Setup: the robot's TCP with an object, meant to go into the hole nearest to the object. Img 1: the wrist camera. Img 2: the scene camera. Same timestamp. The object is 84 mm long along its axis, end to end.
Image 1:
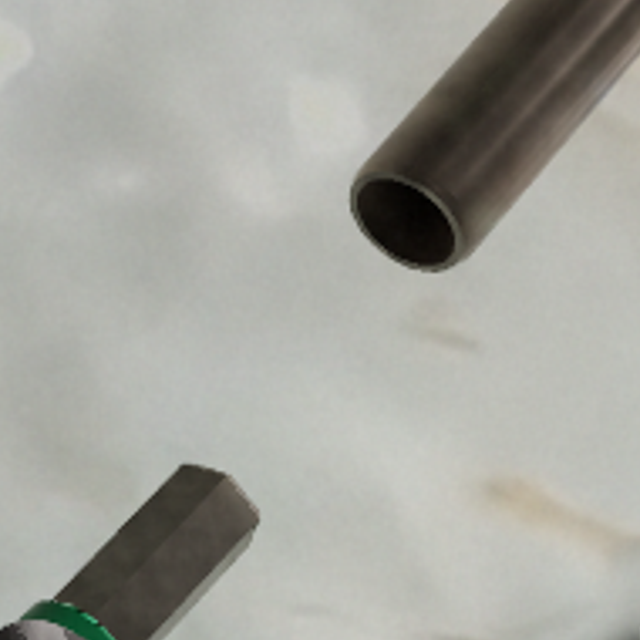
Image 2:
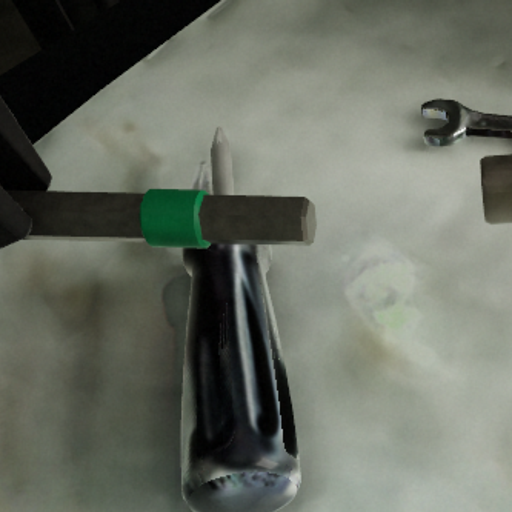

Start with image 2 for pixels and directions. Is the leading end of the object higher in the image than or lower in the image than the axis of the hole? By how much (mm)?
3.1 mm lower
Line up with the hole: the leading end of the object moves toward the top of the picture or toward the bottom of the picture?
up
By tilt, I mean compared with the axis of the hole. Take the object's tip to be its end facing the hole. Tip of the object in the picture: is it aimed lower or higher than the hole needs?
lower
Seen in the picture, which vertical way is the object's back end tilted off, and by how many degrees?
Up, 5°
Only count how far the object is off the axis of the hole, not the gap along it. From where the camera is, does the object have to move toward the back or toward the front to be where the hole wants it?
back
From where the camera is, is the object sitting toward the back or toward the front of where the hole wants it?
front
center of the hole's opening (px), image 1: (405, 222)
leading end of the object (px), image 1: (221, 499)
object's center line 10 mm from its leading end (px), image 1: (148, 576)
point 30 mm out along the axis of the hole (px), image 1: (201, 456)
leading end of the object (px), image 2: (311, 221)
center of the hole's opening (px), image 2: (483, 191)
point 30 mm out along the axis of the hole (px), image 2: (318, 203)
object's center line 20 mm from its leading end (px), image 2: (198, 219)
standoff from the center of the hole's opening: 31.1 mm
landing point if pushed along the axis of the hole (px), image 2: (484, 208)
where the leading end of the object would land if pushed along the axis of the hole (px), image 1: (429, 256)
